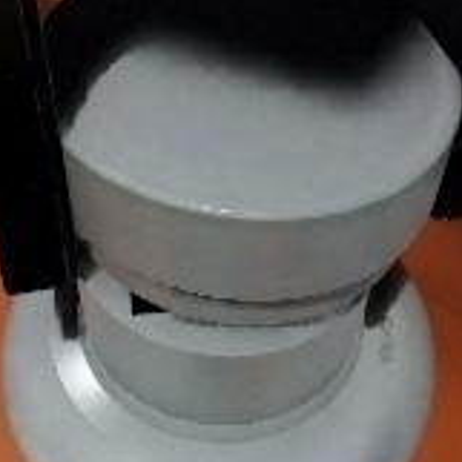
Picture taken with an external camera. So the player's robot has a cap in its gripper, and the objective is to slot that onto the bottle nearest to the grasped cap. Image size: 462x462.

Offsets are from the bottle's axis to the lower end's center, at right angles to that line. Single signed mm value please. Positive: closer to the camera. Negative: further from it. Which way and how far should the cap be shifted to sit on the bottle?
4.5
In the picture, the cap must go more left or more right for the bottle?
More left
